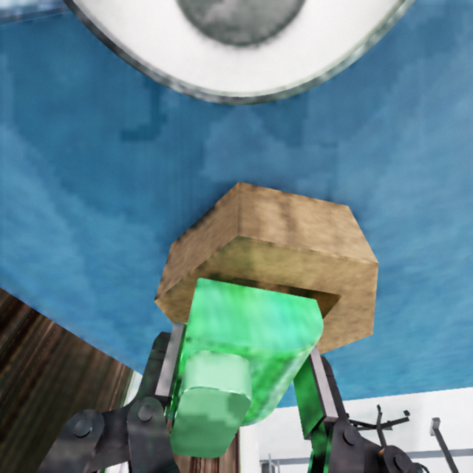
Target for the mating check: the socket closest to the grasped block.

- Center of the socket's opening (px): x=269, y=319
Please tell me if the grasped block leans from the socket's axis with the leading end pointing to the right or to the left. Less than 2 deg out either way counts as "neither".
neither
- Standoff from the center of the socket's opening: 13 mm
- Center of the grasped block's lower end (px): x=242, y=330
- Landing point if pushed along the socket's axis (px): x=242, y=310
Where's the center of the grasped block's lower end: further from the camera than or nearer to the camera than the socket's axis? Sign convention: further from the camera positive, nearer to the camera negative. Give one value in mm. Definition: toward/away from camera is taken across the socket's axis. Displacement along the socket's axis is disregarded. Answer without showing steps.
-11
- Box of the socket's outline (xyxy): [210, 276, 343, 351]
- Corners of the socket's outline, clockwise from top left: x=233, y=276, x=343, y=295, x=296, y=351, x=210, y=339
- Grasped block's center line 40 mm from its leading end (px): x=243, y=407
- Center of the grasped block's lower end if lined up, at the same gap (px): x=271, y=339
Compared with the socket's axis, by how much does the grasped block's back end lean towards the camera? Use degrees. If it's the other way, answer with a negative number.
9.3
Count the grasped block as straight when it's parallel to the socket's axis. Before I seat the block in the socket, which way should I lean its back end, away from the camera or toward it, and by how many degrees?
Away from the camera, by 9.3 degrees.
